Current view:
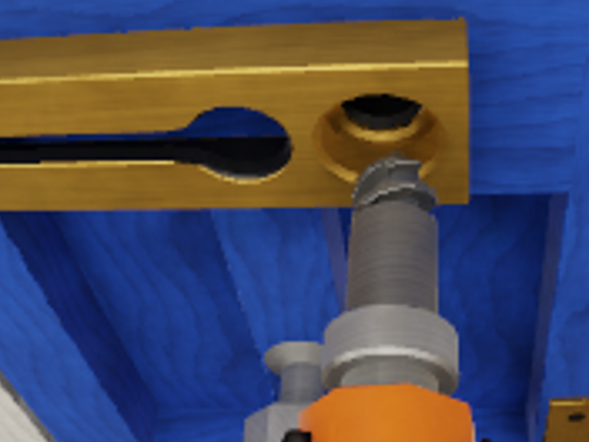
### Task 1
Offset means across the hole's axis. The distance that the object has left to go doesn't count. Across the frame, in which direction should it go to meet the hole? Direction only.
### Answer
left
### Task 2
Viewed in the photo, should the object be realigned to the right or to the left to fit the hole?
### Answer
Left
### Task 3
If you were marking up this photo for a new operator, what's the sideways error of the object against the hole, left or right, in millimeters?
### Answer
Right, 2.5 mm
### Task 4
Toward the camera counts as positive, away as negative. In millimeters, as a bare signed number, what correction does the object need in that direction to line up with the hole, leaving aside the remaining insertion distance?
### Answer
2.4
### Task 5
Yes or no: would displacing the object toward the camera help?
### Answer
Yes
